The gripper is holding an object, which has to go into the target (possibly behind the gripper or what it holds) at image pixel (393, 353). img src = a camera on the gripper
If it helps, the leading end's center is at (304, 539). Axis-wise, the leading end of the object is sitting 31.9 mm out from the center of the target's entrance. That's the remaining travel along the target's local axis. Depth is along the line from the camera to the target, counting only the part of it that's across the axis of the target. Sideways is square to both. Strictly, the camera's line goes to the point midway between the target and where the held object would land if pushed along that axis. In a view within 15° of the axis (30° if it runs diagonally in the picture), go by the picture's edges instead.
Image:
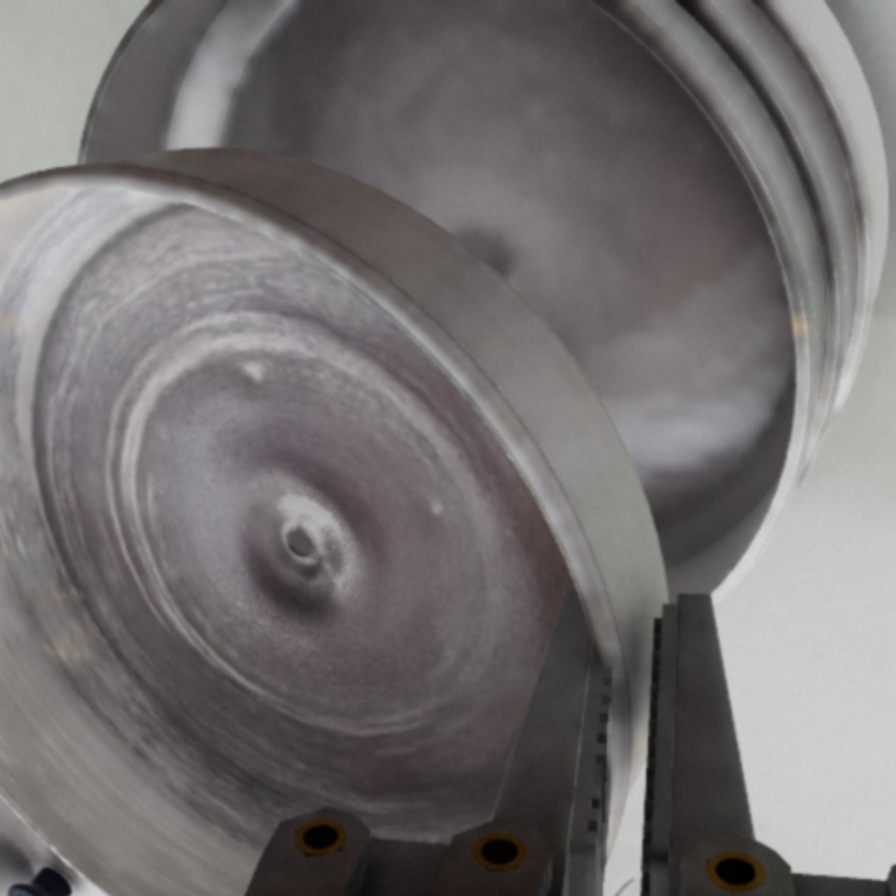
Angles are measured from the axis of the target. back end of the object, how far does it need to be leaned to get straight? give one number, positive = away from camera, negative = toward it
+4°

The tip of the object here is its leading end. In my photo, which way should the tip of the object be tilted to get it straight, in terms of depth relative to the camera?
Toward the camera

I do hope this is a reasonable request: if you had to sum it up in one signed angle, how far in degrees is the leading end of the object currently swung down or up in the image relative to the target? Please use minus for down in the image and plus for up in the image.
-5°

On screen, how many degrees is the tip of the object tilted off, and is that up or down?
5°, down

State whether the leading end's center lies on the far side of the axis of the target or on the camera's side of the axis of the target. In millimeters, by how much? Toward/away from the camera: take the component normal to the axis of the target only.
Far side, 20.7 mm
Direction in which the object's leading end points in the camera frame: [0.54, -0.46, 0.70]
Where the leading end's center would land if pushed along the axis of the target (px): (383, 457)
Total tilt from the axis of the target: 6°
